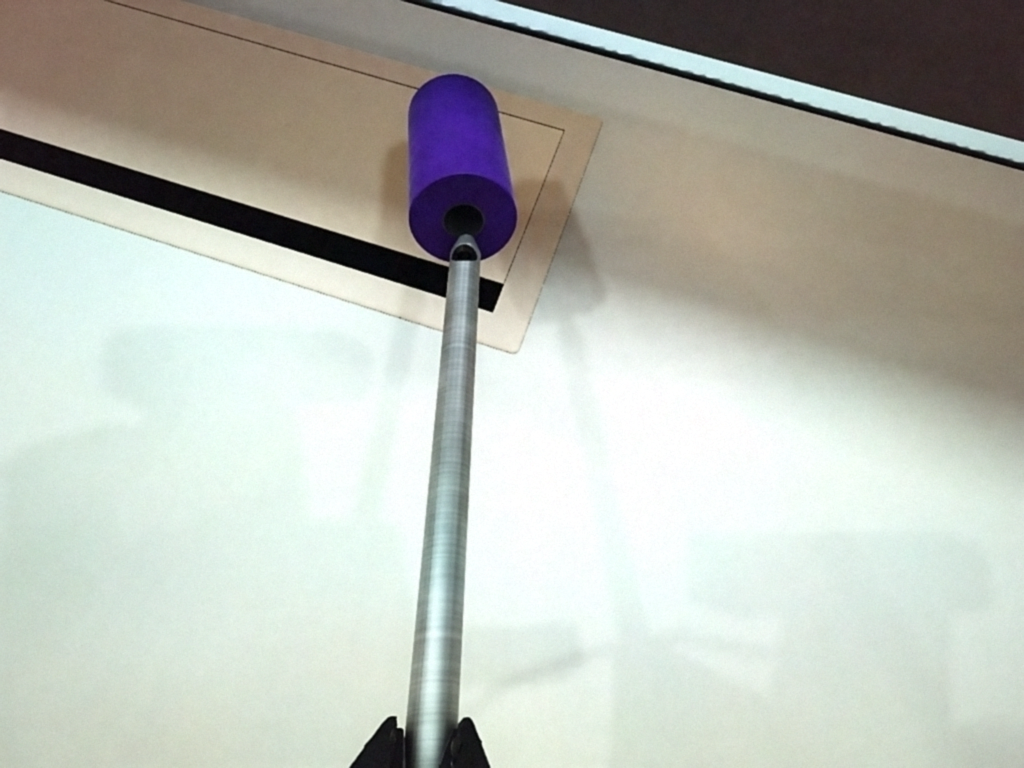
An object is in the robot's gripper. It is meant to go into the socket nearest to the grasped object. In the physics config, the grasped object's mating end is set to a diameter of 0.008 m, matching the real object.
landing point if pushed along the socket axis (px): (465,228)
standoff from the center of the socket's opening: 5.4 mm
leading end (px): (466,240)

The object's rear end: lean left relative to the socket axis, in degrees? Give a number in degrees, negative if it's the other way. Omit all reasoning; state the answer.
6
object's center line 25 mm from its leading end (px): (461,304)
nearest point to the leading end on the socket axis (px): (464,233)
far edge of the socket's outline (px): (465,237)
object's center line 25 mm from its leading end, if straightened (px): (472,303)
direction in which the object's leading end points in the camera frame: [0.00, -0.76, 0.65]
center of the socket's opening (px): (463,221)
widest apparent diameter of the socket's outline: 39 px
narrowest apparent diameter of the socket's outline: 32 px

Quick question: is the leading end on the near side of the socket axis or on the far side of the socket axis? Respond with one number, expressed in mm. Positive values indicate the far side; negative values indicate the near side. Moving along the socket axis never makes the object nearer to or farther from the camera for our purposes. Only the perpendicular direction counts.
2.3
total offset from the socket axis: 2.4 mm
